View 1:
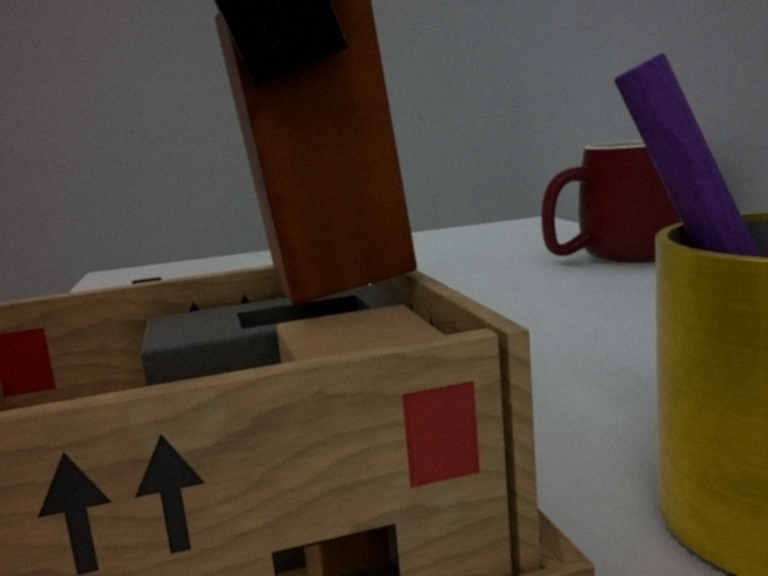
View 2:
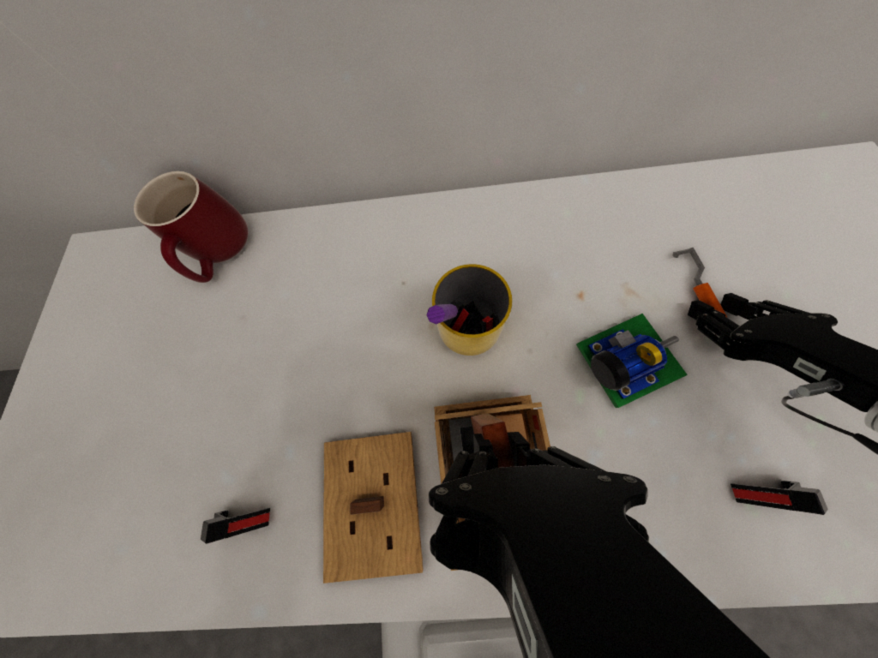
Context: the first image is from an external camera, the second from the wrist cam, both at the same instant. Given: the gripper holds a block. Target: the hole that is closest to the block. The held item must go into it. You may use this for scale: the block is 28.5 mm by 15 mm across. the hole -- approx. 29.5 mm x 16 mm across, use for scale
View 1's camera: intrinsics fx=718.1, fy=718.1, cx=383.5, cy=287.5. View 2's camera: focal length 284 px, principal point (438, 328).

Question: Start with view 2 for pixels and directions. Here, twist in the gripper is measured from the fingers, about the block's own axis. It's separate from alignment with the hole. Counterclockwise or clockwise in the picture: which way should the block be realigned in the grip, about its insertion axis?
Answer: clockwise
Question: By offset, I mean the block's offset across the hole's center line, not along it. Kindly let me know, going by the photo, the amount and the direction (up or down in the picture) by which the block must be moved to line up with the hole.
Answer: Down, 10.5 mm
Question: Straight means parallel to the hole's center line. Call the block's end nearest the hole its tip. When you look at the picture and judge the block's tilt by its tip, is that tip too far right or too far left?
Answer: The tip is too far left.
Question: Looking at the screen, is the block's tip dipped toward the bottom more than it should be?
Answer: No
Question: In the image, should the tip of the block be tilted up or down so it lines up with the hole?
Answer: down
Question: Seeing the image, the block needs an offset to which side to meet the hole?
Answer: The left
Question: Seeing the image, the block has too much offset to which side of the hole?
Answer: The right
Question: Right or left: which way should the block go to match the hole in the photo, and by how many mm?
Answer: Left, 9.4 mm
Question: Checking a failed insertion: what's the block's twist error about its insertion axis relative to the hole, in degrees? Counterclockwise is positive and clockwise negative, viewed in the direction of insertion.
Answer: 4°
